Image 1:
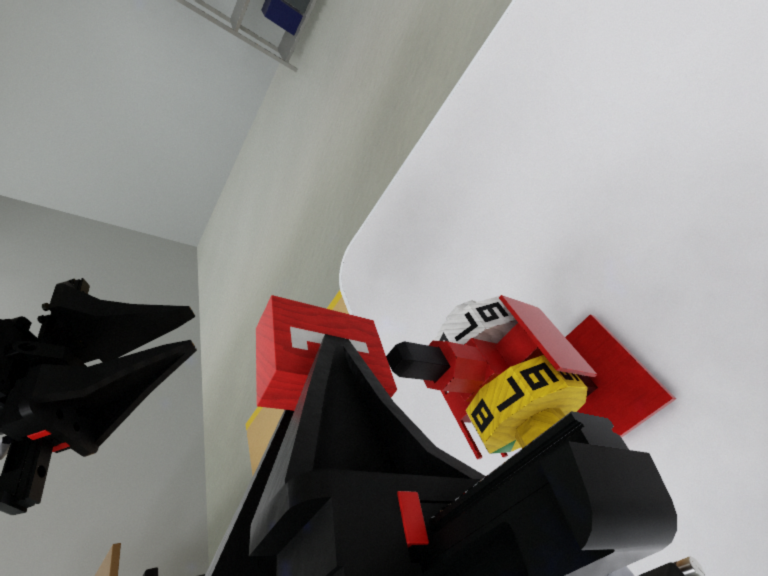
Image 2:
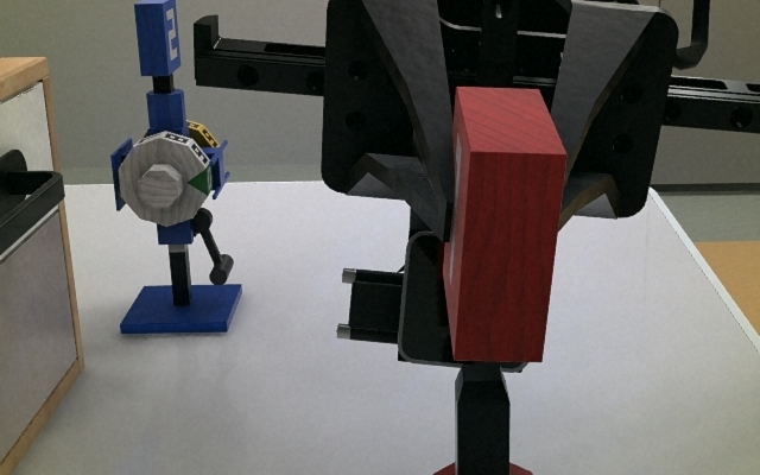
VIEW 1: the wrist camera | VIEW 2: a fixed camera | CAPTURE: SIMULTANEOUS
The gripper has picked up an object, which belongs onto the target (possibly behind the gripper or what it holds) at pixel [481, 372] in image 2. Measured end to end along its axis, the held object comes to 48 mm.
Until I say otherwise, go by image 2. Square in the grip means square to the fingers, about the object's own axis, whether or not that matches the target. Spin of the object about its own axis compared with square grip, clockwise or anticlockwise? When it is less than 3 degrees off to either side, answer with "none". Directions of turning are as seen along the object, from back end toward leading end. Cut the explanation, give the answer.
anticlockwise
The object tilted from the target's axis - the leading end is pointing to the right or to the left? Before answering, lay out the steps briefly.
Leading end at (489, 315)
30 mm back along its center line: (500, 195)
If it were straight, that would be at (489, 189)
The difference has a component of 10.5 px to the right
At about 4.58 px/mm, that's 10.5 / 4.58 = 2.3 mm
Its back end leans asin(2.3 / 30) = 4° that way, so its leading end points to the left
Final answer: left
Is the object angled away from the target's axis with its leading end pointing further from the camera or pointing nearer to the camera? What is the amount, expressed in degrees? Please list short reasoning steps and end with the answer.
If it were straight, the object would be seen about 67° from end-on
It's seen about 60° from end-on
Its back end leans 67 - 60 = 7° nearer to the camera, so its leading end points further from the camera
Final answer: 7 degrees further
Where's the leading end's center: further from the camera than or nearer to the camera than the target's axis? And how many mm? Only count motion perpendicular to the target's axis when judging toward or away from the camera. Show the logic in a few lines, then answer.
Image 2: leading end at (489, 315), target at (481, 372)
Image 1: leading end at (374, 366), target at (393, 357)
Let g be the gap along the axis, d the offset away from image 2's camera, and s the offset to the right in image 2
s ≈ 1.7 mm
In image 2 it looks 13.2 mm out along the axis: 0.9 g + 0.43 d = 13.2
In image 1 it looks 7.8 mm out along the axis: 0.76 g - 0.43 d + 0.49 s = 7.8
Solving: g = 12.1 mm, d = 5.3 mm
Final answer: 5.3 mm further
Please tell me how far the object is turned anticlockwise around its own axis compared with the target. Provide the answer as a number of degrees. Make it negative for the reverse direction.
7
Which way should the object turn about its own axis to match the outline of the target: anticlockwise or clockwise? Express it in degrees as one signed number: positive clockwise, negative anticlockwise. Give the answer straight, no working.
7
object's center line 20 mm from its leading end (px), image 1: (332, 359)
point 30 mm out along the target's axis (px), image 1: (338, 349)
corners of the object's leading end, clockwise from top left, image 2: (442, 272), (519, 275), (542, 363), (453, 361)
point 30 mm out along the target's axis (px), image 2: (481, 248)
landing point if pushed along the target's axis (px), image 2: (488, 362)
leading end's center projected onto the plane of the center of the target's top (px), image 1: (395, 369)
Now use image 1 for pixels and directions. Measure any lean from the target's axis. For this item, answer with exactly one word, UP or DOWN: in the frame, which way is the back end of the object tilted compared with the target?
UP
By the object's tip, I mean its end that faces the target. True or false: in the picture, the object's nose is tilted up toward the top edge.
False
